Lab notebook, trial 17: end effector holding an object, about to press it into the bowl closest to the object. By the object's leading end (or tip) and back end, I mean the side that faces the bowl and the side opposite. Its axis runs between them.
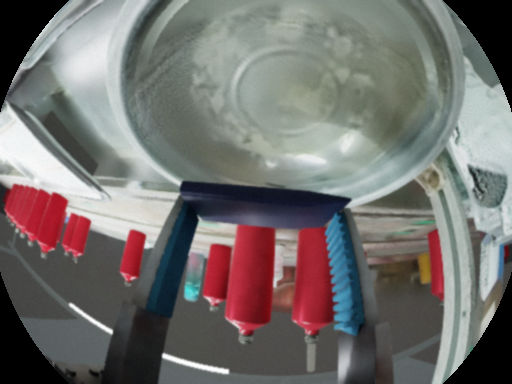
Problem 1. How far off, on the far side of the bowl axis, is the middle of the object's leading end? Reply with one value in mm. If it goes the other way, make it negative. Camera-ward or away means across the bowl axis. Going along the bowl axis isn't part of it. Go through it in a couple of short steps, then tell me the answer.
Leading end at [257, 203], bowl at [287, 147]
Gap along the axis ≈ 36.0 mm
Pushed straight in, it lands at [263, 142]
Its miss has a component of 3.7 px to the near side
Scale that way ≈ 1.21 px/mm
Offset = 3.7 / 1.21 = 3.1 mm
So: -3.1
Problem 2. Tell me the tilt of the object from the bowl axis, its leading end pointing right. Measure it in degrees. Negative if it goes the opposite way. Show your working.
Leading end at [257, 203]
10 mm back along its center line: [255, 225]
If it were straight, that would be at [255, 225]
The difference has a component of 0.2 px left
At about 2.37 px/mm, that's 0.2 / 2.37 = 0.1 mm
Its back end leans asin(0.1 / 10) = 1° that way, so its leading end points right
So: 1
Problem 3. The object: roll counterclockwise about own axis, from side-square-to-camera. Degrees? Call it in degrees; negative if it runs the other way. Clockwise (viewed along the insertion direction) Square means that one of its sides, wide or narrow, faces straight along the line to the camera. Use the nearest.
2
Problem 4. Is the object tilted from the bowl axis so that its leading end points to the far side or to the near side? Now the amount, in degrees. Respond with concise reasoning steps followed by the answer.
Leading end at [257, 203]
10 mm back along its center line: [255, 225]
If it were straight, that would be at [255, 225]
The difference has a component of 0.1 px to the far side
At about 0.72 px/mm, that's 0.1 / 0.72 = 0.1 mm
Its back end leans asin(0.1 / 10) = 1° that way, so its leading end points to the near side
So: near side, 1°
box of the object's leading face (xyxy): [182, 178, 335, 220]
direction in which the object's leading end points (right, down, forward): [0.10, -0.89, 0.44]
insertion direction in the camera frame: [0.09, -0.89, 0.46]
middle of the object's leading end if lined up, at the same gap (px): [288, 207]
